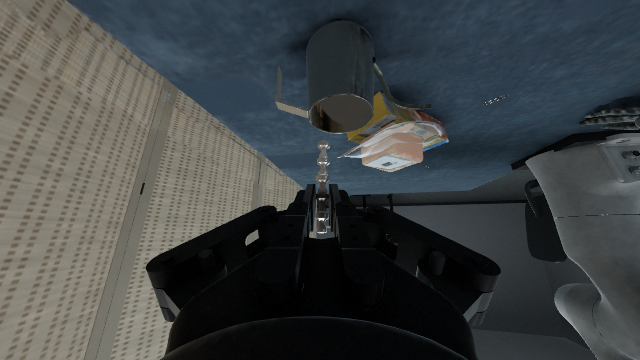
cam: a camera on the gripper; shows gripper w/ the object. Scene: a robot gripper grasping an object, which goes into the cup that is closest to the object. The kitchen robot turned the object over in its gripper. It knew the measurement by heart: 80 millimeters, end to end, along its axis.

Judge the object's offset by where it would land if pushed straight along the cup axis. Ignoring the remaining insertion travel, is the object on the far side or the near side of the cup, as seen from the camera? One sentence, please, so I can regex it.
It is on the near side.

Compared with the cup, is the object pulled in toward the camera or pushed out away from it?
Pulled in

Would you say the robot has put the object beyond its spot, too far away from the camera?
No

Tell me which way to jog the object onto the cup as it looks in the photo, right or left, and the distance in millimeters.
Right, 16.3 millimeters
